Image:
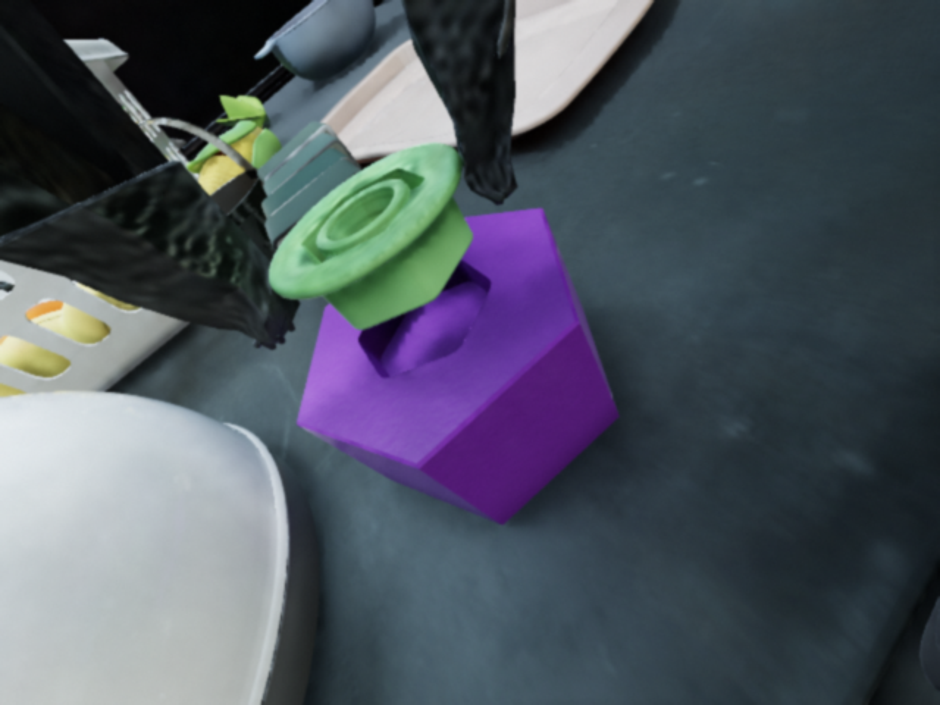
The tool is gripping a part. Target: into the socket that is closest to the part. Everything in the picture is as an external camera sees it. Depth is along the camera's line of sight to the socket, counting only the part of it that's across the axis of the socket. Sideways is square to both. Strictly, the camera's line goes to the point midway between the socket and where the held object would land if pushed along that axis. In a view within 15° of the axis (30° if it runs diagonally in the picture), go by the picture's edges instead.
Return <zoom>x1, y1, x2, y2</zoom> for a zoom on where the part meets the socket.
<zoom>280, 180, 580, 480</zoom>
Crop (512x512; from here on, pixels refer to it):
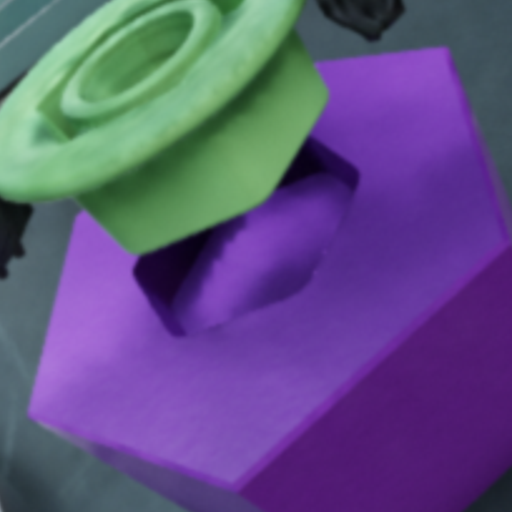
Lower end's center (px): (211, 155)
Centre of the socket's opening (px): (239, 224)
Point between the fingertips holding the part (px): (190, 154)
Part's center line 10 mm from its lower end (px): (151, 75)
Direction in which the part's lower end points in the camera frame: [0.44, 0.60, 0.66]
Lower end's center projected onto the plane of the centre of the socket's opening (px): (262, 220)
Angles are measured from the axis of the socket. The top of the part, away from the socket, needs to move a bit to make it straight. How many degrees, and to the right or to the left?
2° to the left
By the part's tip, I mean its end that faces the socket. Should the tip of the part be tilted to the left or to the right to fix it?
The tip should be tilted to the right.
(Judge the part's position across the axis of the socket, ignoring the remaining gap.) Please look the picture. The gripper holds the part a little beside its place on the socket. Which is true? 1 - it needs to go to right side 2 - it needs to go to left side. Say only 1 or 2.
2
